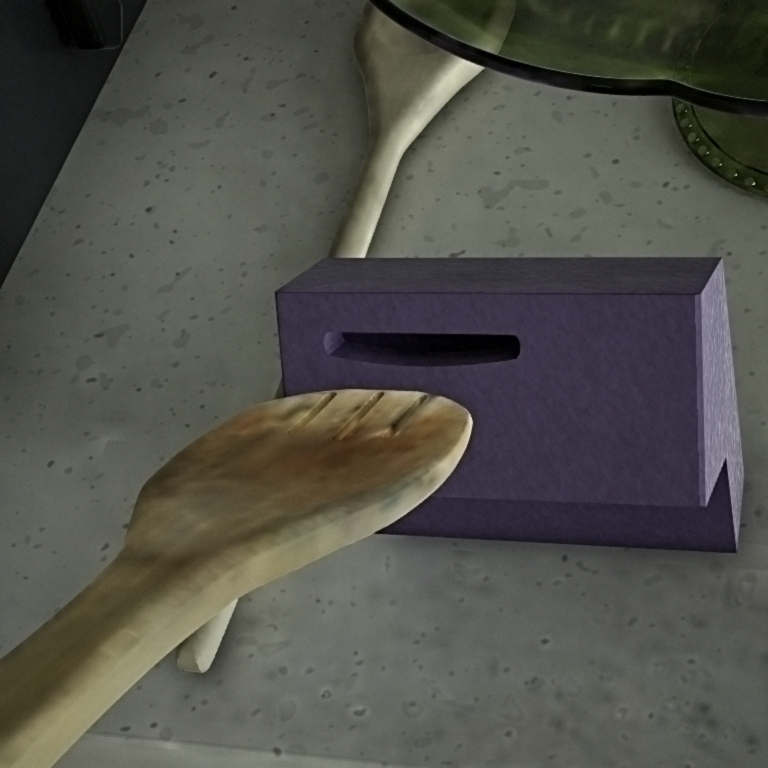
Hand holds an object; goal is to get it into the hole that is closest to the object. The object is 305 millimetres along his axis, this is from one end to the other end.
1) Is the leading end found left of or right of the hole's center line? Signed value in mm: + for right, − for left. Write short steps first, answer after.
Leading end at [385, 395], hole at [420, 350]
Gap along the axis ≈ 31.2 mm
Pushed straight in, it lands at [425, 356]
Its miss has a component of 4.9 px right
Scale that way ≈ 4.19 px/mm
Offset = 4.9 / 4.19 = 1.2 mm
=> 1.2

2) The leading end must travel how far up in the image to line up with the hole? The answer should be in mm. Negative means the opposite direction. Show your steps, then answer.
Leading end at [385, 395], hole at [420, 350]
Gap along the axis ≈ 31.2 mm
Pushed straight in, it lands at [425, 356]
Its miss has a component of 5.8 px down in the image
Scale that way ≈ 4.17 px/mm
Offset = 5.8 / 4.17 = 1.4 mm
=> 1.4

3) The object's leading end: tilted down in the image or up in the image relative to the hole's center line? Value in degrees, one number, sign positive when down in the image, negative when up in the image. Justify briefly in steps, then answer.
Leading end at [385, 395]
50 mm back along its center line: [299, 475]
If it were straight, that would be at [306, 473]
The difference has a component of 3.1 px down in the image
At about 4.96 px/mm, that's 3.1 / 4.96 = 0.6 mm
Its tail end leans asin(0.6 / 50) = 1° that way, so its leading end points up in the image
=> -1

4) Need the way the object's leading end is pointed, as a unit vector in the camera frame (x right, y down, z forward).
[0.33, -0.30, 0.90]
